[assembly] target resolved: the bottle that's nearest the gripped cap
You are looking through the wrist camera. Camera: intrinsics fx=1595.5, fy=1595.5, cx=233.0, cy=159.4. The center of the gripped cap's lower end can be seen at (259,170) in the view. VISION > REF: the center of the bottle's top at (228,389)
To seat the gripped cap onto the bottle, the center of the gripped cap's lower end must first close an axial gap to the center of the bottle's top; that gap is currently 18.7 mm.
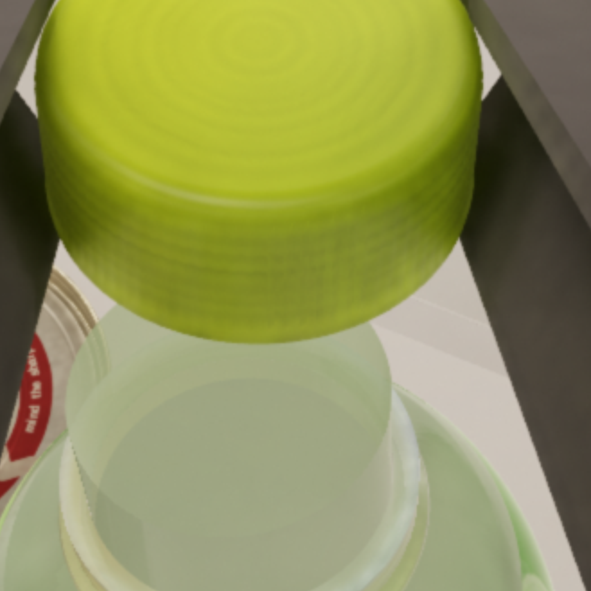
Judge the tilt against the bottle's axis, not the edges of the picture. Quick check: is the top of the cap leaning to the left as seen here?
No.
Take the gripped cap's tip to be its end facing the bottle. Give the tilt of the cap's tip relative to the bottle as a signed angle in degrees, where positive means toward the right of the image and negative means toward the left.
-3°
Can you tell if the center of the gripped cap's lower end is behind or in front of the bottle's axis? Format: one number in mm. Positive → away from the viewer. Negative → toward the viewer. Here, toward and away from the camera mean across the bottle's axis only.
5.8
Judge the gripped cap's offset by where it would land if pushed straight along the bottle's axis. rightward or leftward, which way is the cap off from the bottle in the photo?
rightward
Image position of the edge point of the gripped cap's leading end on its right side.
(469,154)
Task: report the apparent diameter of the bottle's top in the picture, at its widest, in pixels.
327 px
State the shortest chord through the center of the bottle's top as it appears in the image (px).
273 px
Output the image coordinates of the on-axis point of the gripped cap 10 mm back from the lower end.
(258,72)
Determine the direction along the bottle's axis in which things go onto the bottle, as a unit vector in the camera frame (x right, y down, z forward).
[0.07, 0.67, 0.74]
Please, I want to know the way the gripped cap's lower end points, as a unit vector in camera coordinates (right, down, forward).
[0.02, 0.67, 0.74]
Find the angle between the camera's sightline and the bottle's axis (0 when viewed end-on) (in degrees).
34°
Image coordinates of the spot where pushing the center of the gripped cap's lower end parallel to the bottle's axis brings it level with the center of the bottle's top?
(273,324)
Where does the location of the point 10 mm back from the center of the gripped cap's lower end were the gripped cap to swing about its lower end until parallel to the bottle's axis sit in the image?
(249,72)
